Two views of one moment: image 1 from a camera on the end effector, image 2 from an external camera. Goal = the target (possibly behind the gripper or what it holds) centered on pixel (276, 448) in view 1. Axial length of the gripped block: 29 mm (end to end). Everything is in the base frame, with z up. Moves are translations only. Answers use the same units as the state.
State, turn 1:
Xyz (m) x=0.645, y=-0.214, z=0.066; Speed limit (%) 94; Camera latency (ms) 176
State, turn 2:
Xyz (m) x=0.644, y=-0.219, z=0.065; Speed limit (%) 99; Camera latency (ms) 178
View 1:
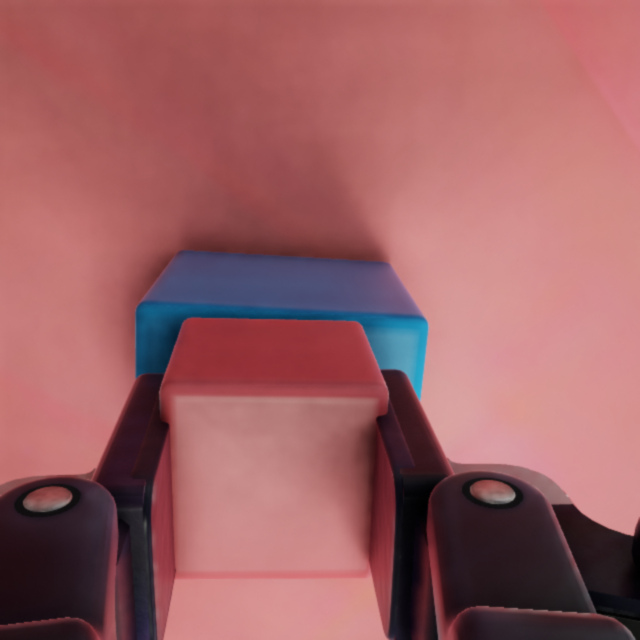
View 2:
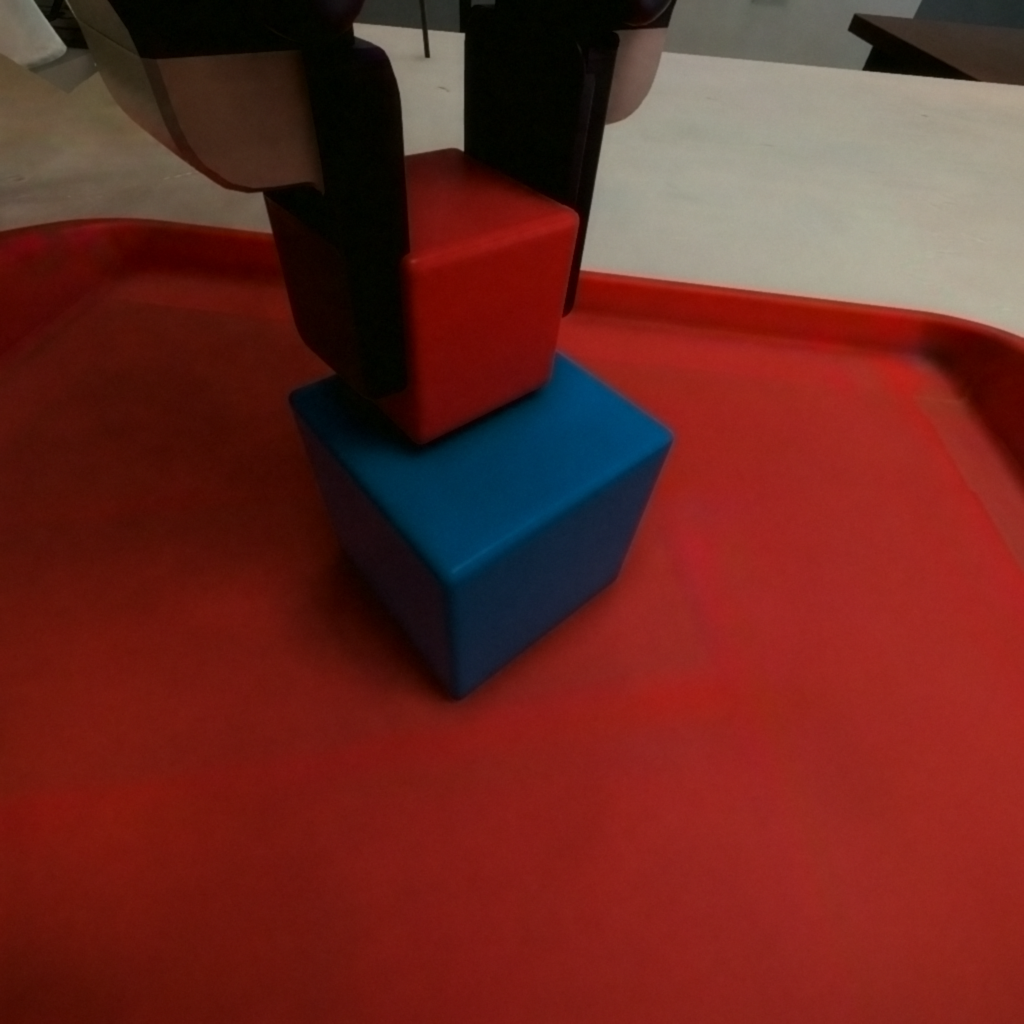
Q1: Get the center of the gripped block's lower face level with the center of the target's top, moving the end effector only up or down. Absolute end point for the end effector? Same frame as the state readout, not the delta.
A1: x=0.644, y=-0.219, z=0.062
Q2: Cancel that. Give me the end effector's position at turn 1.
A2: x=0.645, y=-0.214, z=0.066
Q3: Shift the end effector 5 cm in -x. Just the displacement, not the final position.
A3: x=-0.050, y=0.000, z=0.000
